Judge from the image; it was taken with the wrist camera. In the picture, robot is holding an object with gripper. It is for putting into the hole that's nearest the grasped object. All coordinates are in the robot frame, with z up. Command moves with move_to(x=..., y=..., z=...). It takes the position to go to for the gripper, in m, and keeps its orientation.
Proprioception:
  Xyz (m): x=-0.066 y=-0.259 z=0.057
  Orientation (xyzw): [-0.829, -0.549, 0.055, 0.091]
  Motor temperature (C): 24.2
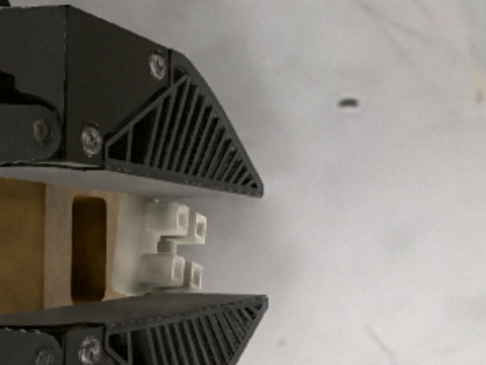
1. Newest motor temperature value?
24.2 C
